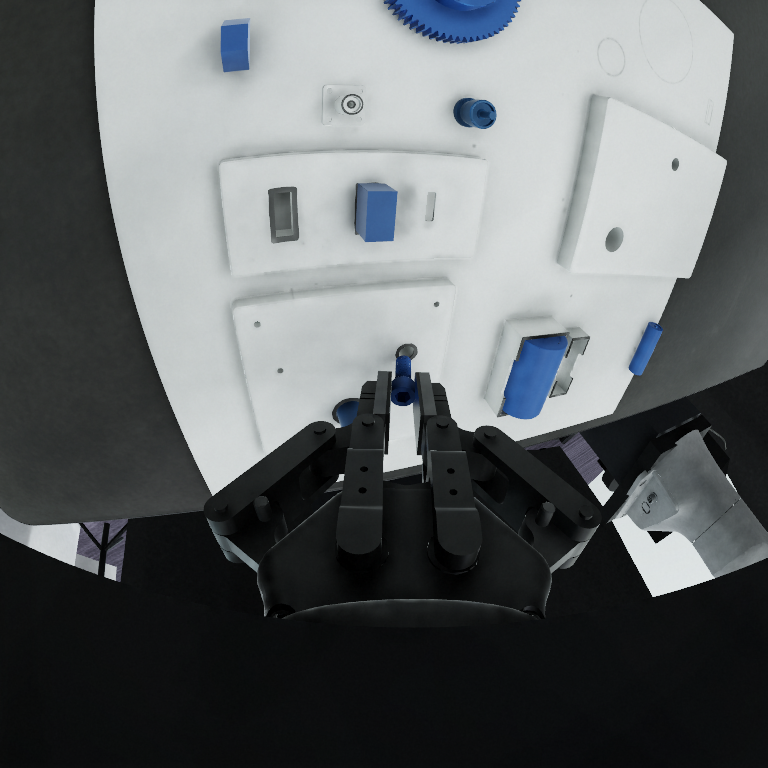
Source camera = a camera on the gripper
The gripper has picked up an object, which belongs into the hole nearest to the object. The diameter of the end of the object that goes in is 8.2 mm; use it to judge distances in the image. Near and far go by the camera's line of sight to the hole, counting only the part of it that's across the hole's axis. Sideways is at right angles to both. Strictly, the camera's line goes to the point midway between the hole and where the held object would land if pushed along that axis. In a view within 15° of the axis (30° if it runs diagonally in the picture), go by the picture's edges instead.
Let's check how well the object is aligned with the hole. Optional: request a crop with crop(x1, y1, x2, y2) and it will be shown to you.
crop(340, 310, 440, 410)
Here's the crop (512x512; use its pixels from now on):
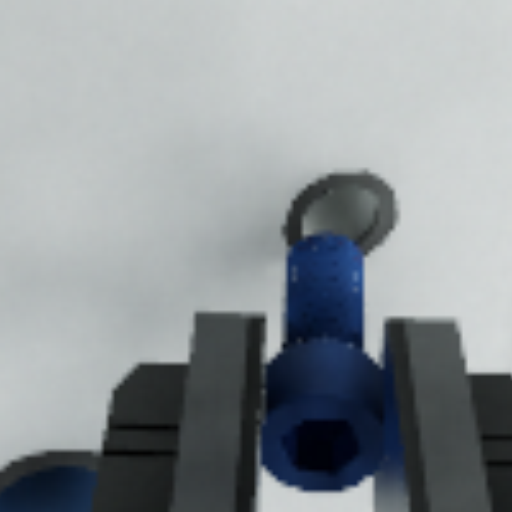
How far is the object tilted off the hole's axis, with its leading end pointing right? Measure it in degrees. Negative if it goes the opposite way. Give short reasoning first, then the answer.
Leading end at [324, 260]
20 mm back along its center line: [321, 385]
If it were straight, that would be at [390, 381]
The difference has a component of 62.1 px left
At about 10.32 px/mm, that's 62.1 / 10.32 = 6.0 mm
Its tail end leans asin(6.0 / 20) = 17° that way, so its leading end points right
So: +17
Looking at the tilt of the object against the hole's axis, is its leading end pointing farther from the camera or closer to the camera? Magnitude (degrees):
Farther, 9°
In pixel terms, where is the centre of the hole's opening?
[341, 219]
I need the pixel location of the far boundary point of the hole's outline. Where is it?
[356, 246]
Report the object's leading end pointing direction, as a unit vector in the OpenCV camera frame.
[0.05, -0.65, 0.76]
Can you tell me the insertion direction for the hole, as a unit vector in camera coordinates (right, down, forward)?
[-0.29, -0.63, 0.72]
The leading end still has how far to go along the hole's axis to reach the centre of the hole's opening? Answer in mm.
5.6 mm
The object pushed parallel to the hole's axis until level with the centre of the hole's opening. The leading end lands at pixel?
[307, 229]
